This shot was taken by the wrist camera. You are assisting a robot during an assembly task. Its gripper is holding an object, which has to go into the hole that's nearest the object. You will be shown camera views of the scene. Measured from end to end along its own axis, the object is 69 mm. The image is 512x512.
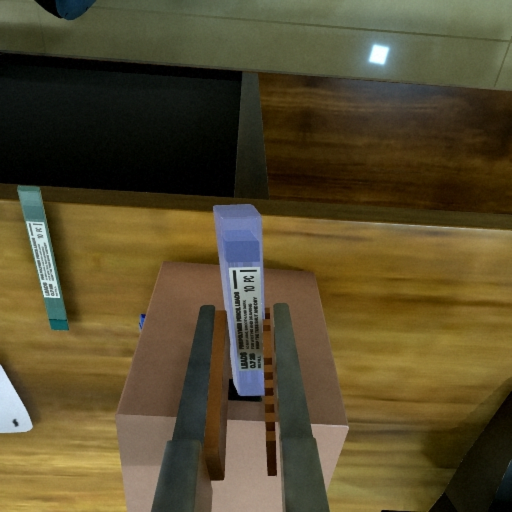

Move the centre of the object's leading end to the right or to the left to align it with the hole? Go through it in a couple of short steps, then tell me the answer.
Leading end at (250, 388), hole at (239, 389)
Gap along the axis ≈ 4.2 mm
Pushed straight in, it lands at (248, 397)
Its miss has a component of 9.9 px to the right
Scale that way ≈ 3.06 px/mm
Offset = 9.9 / 3.06 = 3.2 mm
So: left

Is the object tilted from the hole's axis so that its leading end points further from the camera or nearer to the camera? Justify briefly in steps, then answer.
Leading end at (250, 388)
50 mm back along its center line: (241, 273)
If it were straight, that would be at (268, 258)
The difference has a component of 16.0 px nearer to the camera
At about 2.25 px/mm, that's 16.0 / 2.25 = 7.1 mm
Its back end leans asin(7.1 / 50) = 8° that way, so its leading end points further from the camera
So: further

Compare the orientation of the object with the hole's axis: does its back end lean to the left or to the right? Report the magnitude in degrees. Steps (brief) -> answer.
Leading end at (250, 388)
50 mm back along its center line: (241, 273)
If it were straight, that would be at (268, 258)
The difference has a component of 24.0 px to the left
At about 4.02 px/mm, that's 24.0 / 4.02 = 6.0 mm
Its back end leans asin(6.0 / 50) = 7° that way, so its leading end points to the right
So: 7° left

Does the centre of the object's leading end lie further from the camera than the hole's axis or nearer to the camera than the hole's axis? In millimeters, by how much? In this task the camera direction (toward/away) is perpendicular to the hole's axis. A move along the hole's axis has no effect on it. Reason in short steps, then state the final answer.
Leading end at (250, 388), hole at (239, 389)
Gap along the axis ≈ 4.2 mm
Pushed straight in, it lands at (248, 397)
Its miss has a component of 6.3 px nearer to the camera
Scale that way ≈ 2.49 px/mm
Offset = 6.3 / 2.49 = 2.5 mm
So: 2.5 mm nearer

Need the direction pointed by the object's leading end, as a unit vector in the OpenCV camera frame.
[0.03, 0.76, 0.65]

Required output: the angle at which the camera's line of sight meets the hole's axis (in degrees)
40
